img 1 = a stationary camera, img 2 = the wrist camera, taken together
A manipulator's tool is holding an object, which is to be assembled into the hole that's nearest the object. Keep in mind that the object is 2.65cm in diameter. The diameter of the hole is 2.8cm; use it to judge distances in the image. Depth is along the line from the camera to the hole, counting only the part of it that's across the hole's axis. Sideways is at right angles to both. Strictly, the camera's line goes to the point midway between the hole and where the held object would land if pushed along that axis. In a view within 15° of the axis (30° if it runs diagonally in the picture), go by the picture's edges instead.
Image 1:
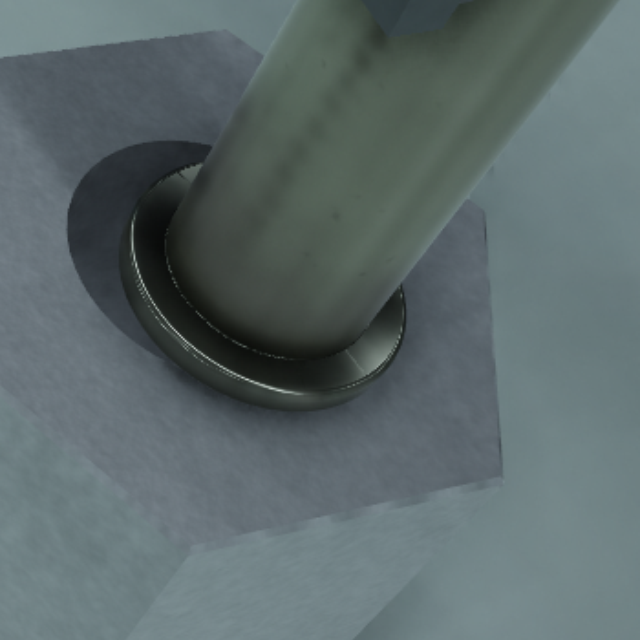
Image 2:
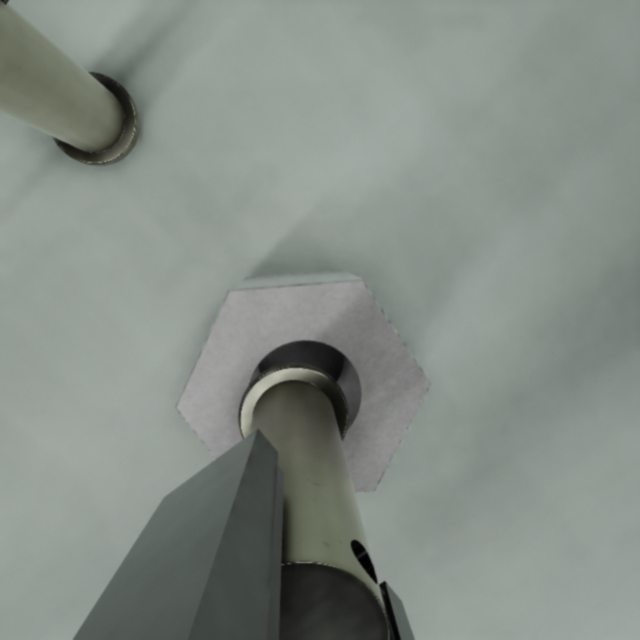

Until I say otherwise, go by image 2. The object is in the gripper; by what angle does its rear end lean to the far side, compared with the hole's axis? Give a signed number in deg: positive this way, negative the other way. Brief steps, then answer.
If it were straight, the object would be seen about 21° from end-on
It's seen about 22° from end-on
Its rear end leans 22 - 21 = 1° to the far side, so its leading end points to the near side
So: 1
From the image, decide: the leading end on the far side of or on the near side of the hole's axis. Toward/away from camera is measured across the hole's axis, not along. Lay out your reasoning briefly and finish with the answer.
Image 2: leading end at (293, 414), hole at (305, 396)
Image 1: leading end at (254, 290), hole at (210, 255)
Let g be the gap along the axis, d the offset away from image 2's camera, and s the offset to the right in image 2
s ≈ -3.1 mm
In image 2 it looks 4.0 mm out along the axis: 0.32 g + 0.95 d + 0.04 s = 4.0
In image 1 it looks -0.8 mm out along the axis: 0.68 g + 0.24 d + 0.7 s = -0.8
Solving: g = 0.5 mm, d = 4.2 mm
So: far side
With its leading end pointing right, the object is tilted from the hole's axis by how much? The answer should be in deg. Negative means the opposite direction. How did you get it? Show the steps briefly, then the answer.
Leading end at (293, 414)
50 mm back along its center line: (296, 550)
If it were straight, that would be at (298, 547)
The difference has a component of 1.9 px left
At about 7.33 px/mm, that's 1.9 / 7.33 = 0.3 mm
Its rear end leans asin(0.3 / 50) = 0° that way
So: 0
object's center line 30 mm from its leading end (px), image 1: (395, 79)
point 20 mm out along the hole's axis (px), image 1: (291, 119)
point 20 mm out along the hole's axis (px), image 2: (308, 428)
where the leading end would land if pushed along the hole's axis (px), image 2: (293, 413)
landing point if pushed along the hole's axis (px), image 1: (252, 293)
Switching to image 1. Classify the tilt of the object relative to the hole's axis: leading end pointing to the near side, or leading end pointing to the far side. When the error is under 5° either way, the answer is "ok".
ok
